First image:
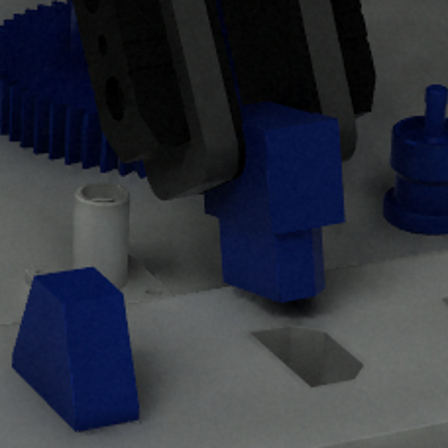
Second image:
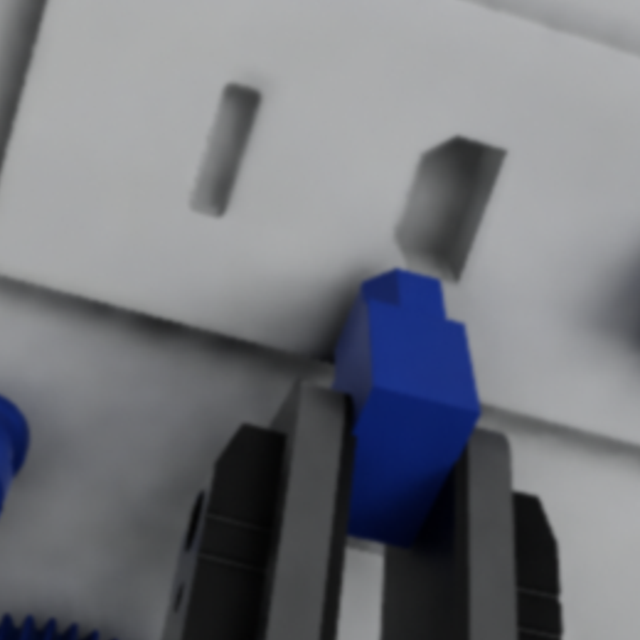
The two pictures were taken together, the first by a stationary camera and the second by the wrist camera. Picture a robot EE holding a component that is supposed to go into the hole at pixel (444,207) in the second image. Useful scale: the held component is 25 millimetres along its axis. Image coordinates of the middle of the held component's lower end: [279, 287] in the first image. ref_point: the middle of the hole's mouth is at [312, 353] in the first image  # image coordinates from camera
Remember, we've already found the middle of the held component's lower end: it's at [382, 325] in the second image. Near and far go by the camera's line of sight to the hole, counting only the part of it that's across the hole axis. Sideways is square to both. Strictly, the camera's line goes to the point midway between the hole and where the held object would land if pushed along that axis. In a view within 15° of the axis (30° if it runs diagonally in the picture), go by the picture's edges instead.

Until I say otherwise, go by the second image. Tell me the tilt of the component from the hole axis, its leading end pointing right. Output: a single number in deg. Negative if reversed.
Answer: 8

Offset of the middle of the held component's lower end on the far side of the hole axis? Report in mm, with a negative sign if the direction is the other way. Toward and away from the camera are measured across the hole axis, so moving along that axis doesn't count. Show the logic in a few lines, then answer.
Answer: The second image: leading end at [382, 325], hole at [444, 207]
The first image: leading end at [279, 287], hole at [312, 353]
Let g be the gap along the axis, d the offset away from the second image's camera, and s the offset to the right in the second image
s ≈ -12.8 mm
In the second image it looks 9.4 mm out along the axis: 0.36 g + 0.93 d + 0.12 s = 9.4
In the first image it looks 9.2 mm out along the axis: 0.9 g + 0.16 d - 0.41 s = 9.2
Solving: g = 2.5 mm, d = 10.8 mm
So: 10.8

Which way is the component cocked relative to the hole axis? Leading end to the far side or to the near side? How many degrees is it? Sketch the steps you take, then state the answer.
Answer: Leading end at [382, 325]
20 mm back along its center line: [391, 436]
If it were straight, that would be at [403, 401]
The difference has a component of 31.1 px to the far side
At about 8.14 px/mm, that's 31.1 / 8.14 = 3.8 mm
Its rear end leans asin(3.8 / 20) = 11° that way, so its leading end points to the near side
So: Near side, 11 deg
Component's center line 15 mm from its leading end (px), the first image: [272, 186]
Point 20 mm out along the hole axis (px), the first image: [320, 223]
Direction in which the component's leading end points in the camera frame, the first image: [0.06, 0.98, 0.20]
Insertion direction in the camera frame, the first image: [-0.08, 0.92, 0.39]
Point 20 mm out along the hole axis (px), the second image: [475, 265]
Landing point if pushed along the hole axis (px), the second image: [380, 317]
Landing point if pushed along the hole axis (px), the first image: [278, 303]

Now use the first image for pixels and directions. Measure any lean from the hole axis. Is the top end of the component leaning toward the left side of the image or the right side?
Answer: Left side

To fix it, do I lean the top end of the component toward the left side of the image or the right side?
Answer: Right side
